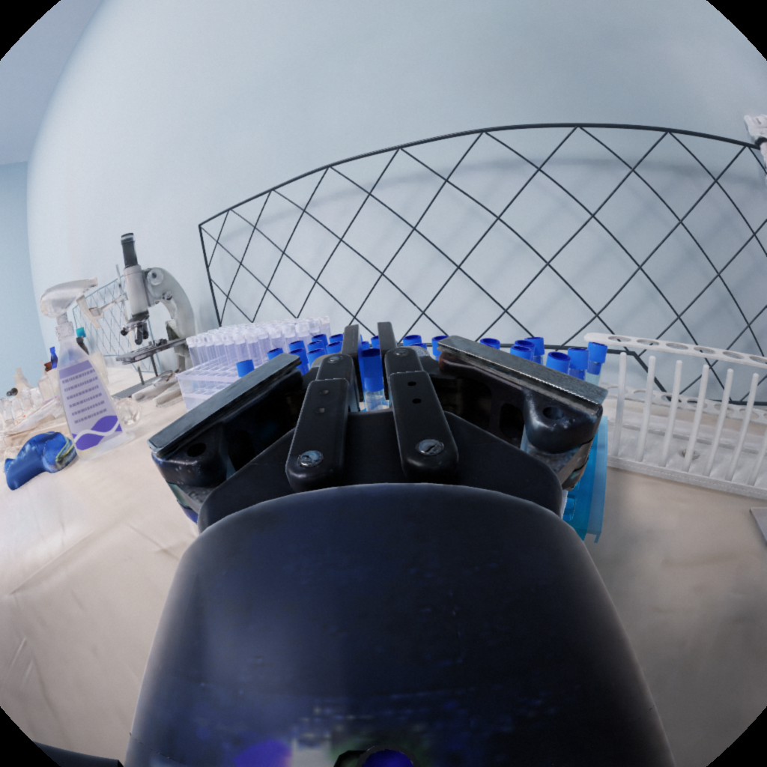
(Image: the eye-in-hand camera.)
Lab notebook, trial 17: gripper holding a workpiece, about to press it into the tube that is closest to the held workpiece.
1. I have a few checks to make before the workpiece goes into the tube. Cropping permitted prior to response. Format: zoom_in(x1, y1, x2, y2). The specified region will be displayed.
zoom_in(330, 320, 430, 420)
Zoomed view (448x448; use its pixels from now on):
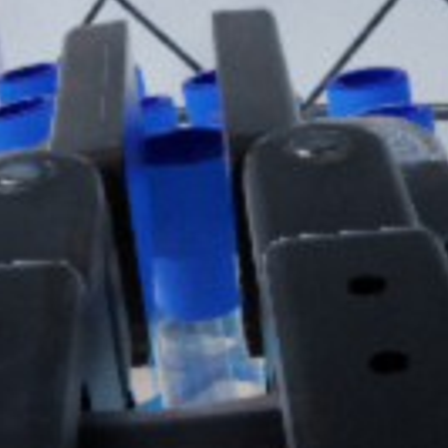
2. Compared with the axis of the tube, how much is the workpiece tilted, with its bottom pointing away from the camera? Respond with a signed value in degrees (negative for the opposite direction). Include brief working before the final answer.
If it were straight, the workpiece would be seen about 70° from end-on
It's seen about 67° from end-on
Its top leans 70 - 67 = 3° towards the camera, so its bottom points away from the camera
So: 3
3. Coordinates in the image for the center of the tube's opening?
x=204, y=326
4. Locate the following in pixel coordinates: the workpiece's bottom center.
x=202, y=304
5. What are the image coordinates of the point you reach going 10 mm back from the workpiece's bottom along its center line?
x=192, y=221
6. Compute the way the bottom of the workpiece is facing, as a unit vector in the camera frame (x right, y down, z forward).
[0.11, 0.92, 0.38]
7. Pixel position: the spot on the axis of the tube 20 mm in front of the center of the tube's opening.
x=181, y=155
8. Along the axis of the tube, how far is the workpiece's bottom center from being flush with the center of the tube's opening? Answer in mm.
2.7 mm
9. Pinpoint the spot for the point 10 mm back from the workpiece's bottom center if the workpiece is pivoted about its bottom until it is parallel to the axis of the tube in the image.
x=191, y=219
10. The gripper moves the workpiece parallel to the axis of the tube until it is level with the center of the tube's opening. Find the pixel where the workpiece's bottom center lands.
x=205, y=326
